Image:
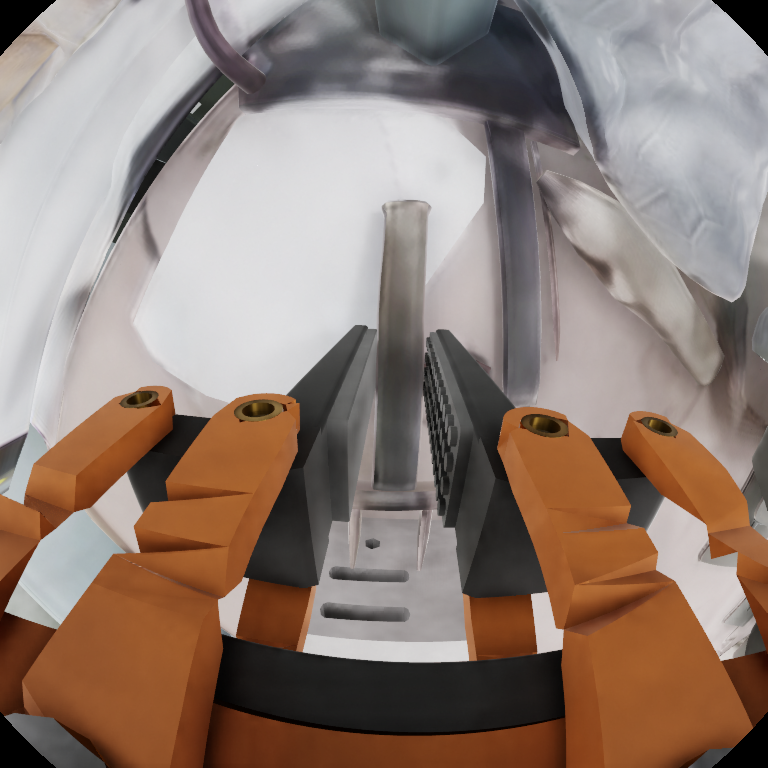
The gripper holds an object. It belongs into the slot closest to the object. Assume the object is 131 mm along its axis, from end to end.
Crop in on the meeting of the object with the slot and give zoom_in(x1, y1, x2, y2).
zoom_in(130, 230, 560, 660)
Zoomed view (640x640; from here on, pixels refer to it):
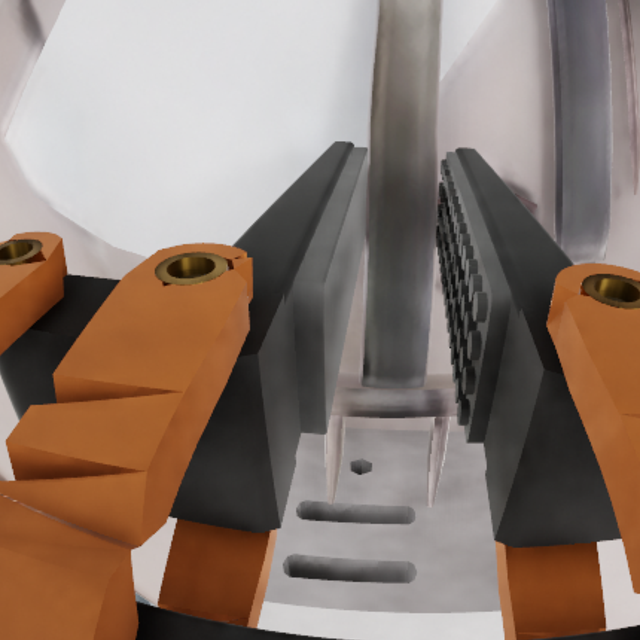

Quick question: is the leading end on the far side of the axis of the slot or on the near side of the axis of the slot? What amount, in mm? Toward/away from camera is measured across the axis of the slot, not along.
near side, 1 mm

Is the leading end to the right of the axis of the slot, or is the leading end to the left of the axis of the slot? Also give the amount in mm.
right, 6 mm

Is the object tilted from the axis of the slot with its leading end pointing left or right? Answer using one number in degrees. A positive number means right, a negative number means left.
-1

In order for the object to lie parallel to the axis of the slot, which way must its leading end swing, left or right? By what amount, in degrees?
right, 1°

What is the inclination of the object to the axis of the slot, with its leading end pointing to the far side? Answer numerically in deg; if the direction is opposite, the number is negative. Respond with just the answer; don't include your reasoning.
-14

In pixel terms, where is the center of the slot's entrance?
(355, 513)

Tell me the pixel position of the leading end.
(380, 505)

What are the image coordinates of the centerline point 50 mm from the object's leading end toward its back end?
(390, 310)

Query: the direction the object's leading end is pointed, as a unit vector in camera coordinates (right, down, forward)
[-0.04, 1.00, 0.03]

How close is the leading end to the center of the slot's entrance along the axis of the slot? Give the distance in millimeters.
4 mm

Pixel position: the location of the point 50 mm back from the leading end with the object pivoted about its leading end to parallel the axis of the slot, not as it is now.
(386, 329)

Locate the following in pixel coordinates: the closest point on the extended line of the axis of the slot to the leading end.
(355, 503)

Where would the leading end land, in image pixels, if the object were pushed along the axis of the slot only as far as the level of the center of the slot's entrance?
(380, 516)
